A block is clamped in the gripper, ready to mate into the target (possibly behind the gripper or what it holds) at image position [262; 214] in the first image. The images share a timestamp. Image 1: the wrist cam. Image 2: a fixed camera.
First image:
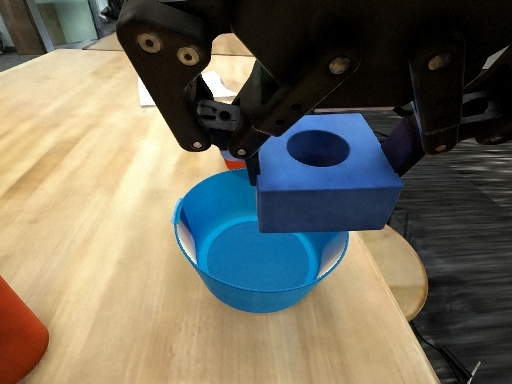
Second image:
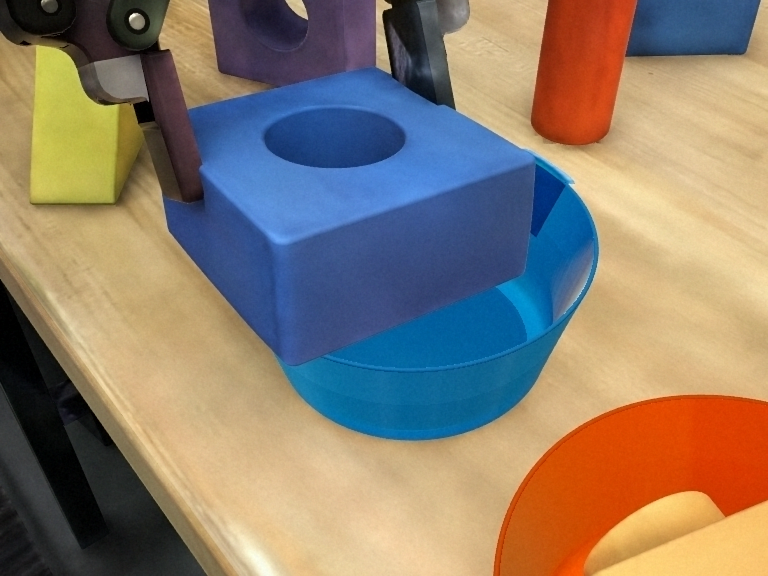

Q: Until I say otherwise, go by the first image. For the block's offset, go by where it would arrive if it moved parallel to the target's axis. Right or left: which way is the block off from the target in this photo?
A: It's off to the right.
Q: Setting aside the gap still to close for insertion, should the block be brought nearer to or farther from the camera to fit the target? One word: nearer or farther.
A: nearer
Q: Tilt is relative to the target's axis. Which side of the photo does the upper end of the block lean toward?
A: The left.
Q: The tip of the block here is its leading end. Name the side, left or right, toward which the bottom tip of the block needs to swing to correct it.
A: left
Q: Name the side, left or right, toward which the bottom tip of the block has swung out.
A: right
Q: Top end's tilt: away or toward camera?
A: toward
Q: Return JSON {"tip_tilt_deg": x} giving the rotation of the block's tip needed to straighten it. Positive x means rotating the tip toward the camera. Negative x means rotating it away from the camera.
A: {"tip_tilt_deg": 7}
